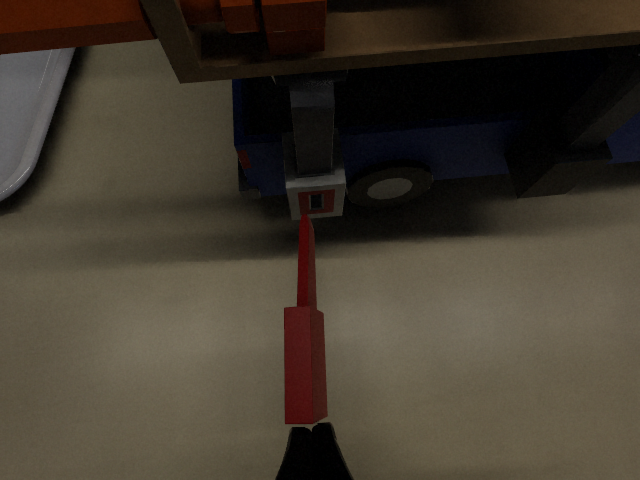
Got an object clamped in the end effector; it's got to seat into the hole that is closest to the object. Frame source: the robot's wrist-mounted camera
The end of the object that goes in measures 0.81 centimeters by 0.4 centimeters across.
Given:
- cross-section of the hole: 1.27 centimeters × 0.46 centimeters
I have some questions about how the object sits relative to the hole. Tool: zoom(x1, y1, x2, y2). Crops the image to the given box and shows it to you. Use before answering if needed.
zoom(240, 160, 380, 300)
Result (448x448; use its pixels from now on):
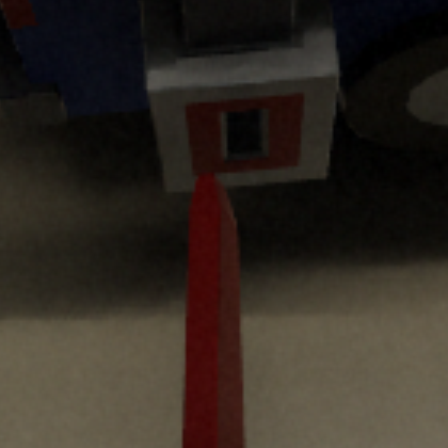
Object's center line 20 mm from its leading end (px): [216, 339]
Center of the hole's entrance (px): [245, 136]
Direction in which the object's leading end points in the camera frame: [-0.04, -0.95, 0.32]
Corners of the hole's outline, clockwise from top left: [224, 114], [266, 110], [264, 156], [225, 159]
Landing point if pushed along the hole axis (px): [208, 138]
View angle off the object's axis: 67.6°
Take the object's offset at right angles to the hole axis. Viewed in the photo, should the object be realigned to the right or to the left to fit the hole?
Right
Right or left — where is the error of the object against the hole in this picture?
Left
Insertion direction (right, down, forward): [-0.10, -0.94, 0.32]
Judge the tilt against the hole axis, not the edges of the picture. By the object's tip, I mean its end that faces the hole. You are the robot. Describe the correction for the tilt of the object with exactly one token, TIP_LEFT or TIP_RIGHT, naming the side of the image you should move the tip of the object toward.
TIP_LEFT
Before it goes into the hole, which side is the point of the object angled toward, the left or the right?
It's angled toward the right.
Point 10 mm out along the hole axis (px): [252, 211]
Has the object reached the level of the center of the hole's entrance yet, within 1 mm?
No
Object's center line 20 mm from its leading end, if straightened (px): [226, 339]
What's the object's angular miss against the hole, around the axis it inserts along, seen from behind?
15.6 degrees counterclockwise
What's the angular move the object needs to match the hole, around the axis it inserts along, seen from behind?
15.6 degrees clockwise
